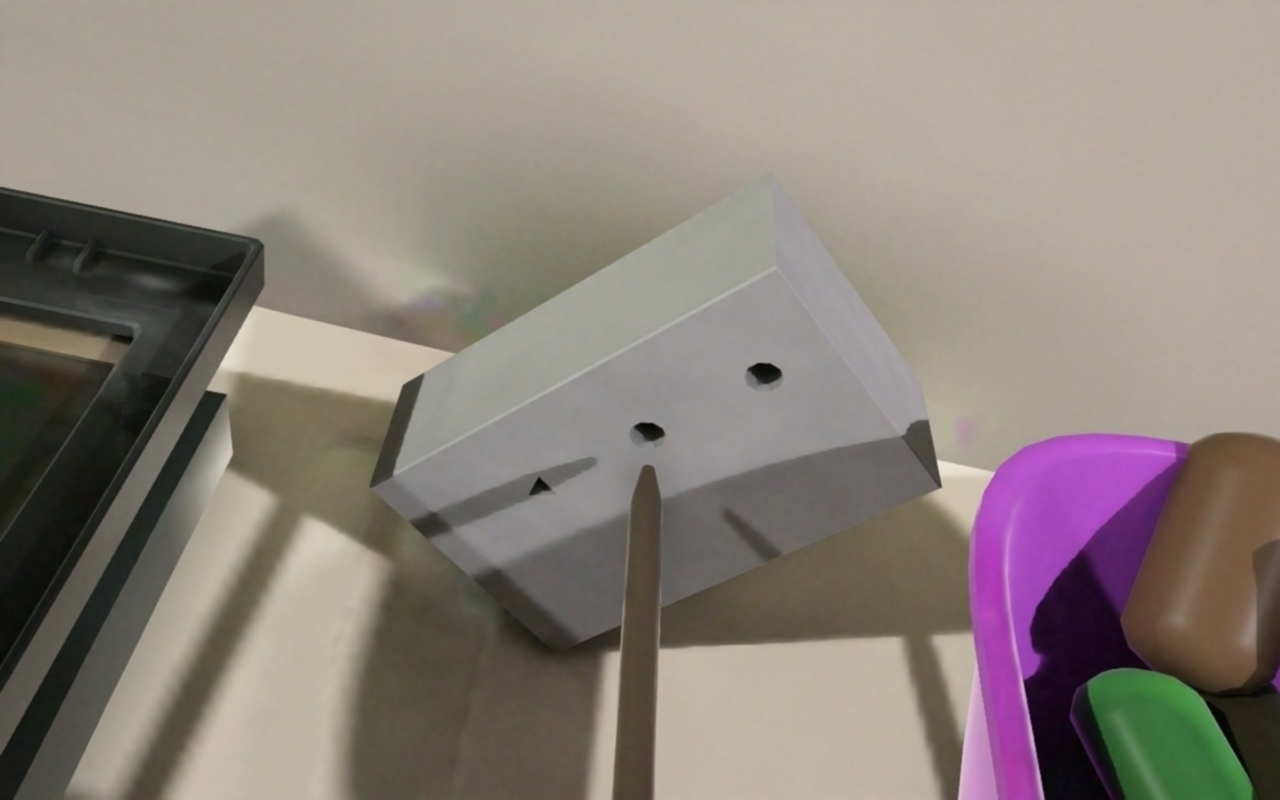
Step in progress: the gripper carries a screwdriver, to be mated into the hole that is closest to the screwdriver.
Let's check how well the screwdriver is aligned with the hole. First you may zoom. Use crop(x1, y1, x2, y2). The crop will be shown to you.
crop(530, 400, 730, 600)
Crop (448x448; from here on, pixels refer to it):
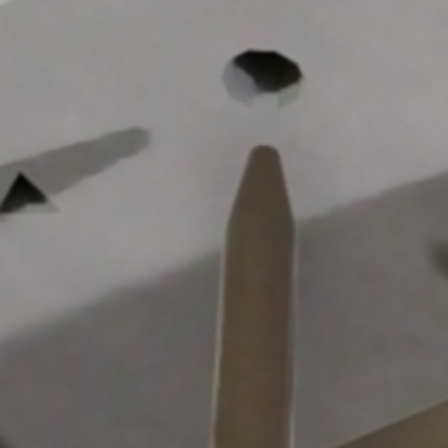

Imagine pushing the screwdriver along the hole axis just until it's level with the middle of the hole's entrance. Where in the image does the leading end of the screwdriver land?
[270, 78]

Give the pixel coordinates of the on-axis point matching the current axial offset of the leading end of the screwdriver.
[257, 158]

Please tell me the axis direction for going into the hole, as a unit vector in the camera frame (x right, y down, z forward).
[0.06, -0.63, 0.77]

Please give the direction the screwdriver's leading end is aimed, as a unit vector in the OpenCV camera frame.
[0.03, -0.58, 0.82]

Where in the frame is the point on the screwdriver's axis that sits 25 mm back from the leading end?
[254, 387]

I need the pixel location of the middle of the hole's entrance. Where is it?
[263, 80]

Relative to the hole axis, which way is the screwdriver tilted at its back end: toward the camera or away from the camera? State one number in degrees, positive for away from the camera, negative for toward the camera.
-4

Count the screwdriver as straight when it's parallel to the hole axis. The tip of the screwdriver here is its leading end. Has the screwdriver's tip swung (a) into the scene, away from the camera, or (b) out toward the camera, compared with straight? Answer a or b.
a

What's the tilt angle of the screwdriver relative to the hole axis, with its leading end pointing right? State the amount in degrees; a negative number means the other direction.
-1

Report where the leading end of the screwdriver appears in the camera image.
[264, 157]

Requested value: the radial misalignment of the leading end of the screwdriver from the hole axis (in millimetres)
1 mm
